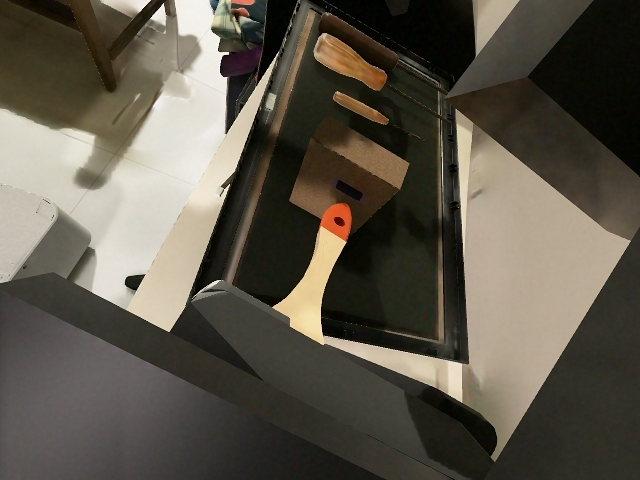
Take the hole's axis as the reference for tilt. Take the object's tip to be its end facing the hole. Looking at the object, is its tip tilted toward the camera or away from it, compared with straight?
away

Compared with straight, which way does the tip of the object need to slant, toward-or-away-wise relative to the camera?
Toward the camera

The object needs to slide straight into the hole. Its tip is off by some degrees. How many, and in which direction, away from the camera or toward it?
13 degrees, away from the camera.

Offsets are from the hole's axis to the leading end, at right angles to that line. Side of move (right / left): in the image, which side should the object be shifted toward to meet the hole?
Left
